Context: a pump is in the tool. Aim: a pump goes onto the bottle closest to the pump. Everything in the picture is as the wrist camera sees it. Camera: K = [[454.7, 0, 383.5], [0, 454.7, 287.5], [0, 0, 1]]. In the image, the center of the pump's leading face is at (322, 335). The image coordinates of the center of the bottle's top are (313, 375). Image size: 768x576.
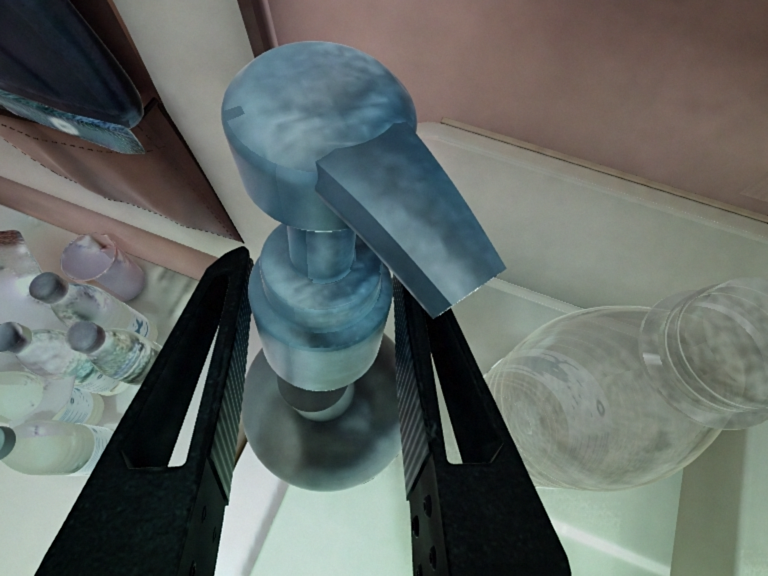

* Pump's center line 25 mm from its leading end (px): (322, 285)

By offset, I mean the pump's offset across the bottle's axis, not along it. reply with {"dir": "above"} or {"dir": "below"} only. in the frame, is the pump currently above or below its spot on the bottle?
{"dir": "above"}

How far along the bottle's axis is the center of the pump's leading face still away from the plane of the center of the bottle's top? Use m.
Hard to tell when looking along the axis: about 0.0340 to 0.0500 m. A look from the side would help.
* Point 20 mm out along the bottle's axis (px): (303, 361)
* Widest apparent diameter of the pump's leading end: 118 px
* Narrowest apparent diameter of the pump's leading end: 107 px

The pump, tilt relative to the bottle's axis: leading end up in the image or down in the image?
Down

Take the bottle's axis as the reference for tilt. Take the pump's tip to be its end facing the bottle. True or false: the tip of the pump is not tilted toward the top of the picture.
True
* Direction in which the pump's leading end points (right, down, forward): [-0.12, 0.50, 0.86]
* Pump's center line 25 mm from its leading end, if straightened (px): (307, 300)

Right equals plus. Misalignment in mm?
7.1 mm

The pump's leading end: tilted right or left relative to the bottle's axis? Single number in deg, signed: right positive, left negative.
-6

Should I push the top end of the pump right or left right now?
Left
